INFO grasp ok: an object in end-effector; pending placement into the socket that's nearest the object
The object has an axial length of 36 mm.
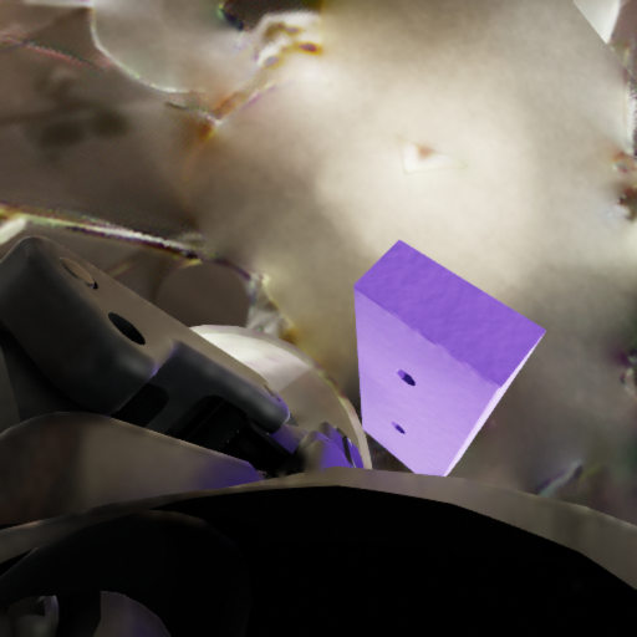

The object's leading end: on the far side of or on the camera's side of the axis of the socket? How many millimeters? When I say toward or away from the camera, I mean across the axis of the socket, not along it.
far side, 1.8 mm

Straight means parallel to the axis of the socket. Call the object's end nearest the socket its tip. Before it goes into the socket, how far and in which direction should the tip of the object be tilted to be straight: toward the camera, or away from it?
8° away from the camera

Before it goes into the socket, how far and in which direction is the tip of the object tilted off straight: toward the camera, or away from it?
8° toward the camera
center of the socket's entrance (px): x=406, y=377
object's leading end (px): x=342, y=431
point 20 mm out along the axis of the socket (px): x=365, y=423
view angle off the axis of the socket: 71 degrees
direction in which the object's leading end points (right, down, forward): [0.69, -0.70, 0.16]
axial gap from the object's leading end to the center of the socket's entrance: 26.5 mm
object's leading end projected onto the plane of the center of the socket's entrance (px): x=396, y=371
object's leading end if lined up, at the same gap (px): x=351, y=439
